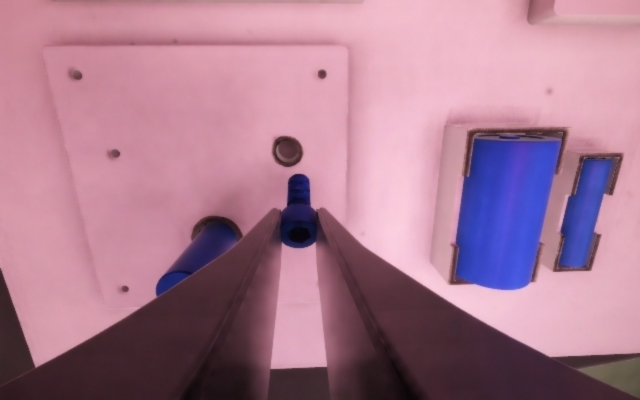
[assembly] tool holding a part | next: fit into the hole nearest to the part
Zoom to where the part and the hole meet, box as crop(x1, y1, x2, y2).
crop(230, 80, 390, 240)
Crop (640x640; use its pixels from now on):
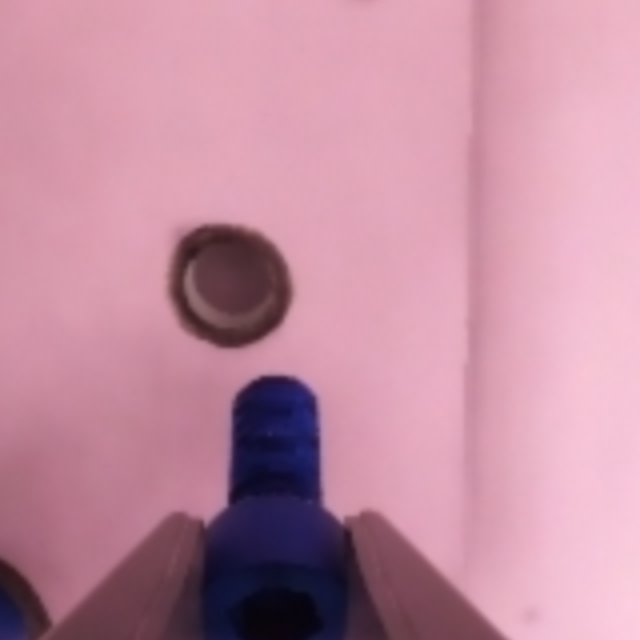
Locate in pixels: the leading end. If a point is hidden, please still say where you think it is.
(275, 406)
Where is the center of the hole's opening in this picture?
(228, 286)
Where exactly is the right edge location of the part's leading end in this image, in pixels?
(318, 406)
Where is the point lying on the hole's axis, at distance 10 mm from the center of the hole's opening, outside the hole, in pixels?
(221, 300)
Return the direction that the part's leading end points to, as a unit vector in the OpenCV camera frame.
[-0.05, -0.64, 0.77]
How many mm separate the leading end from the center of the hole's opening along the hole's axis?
Can't tell exactly when looking along the axis: roughly 2 to 16 mm. A look from the side would settle it.
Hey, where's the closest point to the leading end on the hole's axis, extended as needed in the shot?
(221, 302)
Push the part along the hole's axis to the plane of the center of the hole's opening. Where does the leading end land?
(277, 382)
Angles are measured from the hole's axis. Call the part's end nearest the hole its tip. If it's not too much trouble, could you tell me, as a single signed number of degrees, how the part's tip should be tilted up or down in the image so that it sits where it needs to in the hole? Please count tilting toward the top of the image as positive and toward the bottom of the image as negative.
-23°
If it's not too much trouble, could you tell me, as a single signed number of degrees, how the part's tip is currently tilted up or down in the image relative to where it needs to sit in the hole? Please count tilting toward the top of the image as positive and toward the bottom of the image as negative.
+23°
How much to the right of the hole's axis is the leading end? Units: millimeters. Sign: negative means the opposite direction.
4.8
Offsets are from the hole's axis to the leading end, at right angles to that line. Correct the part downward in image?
No
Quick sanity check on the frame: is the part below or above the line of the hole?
Below
